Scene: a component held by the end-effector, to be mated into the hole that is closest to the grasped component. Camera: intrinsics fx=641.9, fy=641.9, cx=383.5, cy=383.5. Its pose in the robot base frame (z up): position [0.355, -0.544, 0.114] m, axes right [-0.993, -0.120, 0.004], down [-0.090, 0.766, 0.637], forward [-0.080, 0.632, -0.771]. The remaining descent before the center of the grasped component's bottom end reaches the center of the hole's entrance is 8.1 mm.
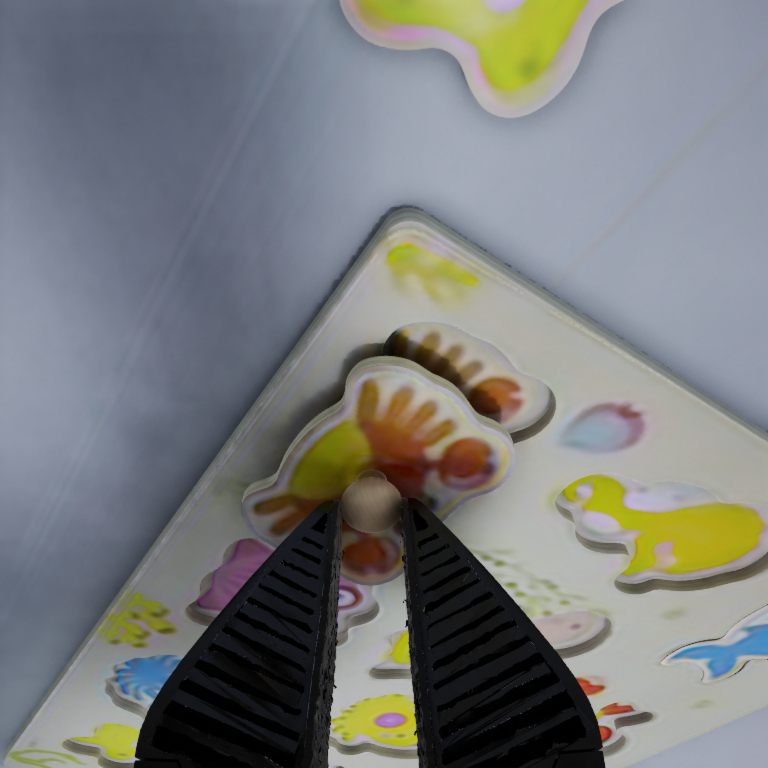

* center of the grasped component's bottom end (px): (376, 477)
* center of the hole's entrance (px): (418, 438)
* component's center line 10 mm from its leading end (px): (377, 508)
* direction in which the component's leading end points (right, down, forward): [-0.02, -0.53, 0.85]
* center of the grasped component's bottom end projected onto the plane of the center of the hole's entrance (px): (377, 452)
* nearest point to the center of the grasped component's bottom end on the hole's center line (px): (420, 463)

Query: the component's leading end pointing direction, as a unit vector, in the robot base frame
[0.00, 0.14, -0.99]

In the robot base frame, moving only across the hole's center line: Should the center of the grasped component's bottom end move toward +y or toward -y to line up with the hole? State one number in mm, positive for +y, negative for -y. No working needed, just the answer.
-5.8

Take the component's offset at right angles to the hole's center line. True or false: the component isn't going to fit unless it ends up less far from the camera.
True

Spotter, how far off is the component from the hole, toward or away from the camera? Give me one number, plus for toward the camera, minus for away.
-4.3 mm

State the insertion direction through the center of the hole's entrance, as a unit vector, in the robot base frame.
[0.00, 0.00, -1.00]

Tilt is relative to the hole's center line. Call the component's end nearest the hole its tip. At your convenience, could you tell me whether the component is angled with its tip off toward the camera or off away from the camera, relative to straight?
Away

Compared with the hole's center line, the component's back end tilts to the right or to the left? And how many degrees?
1° right

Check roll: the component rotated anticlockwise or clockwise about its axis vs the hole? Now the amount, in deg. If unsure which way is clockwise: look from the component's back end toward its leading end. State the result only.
3° clockwise

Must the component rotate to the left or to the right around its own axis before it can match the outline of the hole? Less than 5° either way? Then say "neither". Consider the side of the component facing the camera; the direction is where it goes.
neither
